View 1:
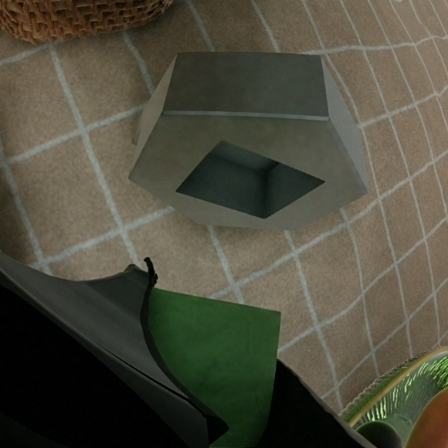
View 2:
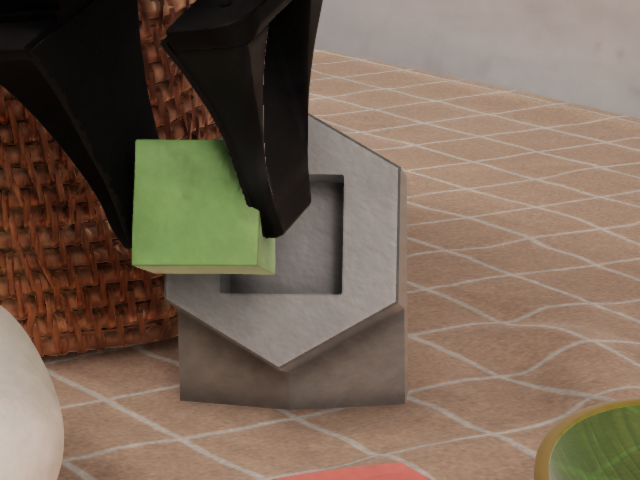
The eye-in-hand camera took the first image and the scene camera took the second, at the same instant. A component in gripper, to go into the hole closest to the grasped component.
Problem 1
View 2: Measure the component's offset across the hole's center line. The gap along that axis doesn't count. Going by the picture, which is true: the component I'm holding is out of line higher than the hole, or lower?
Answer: higher
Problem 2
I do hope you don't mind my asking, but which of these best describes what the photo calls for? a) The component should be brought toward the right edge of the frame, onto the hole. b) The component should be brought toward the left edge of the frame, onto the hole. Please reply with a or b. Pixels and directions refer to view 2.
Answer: a
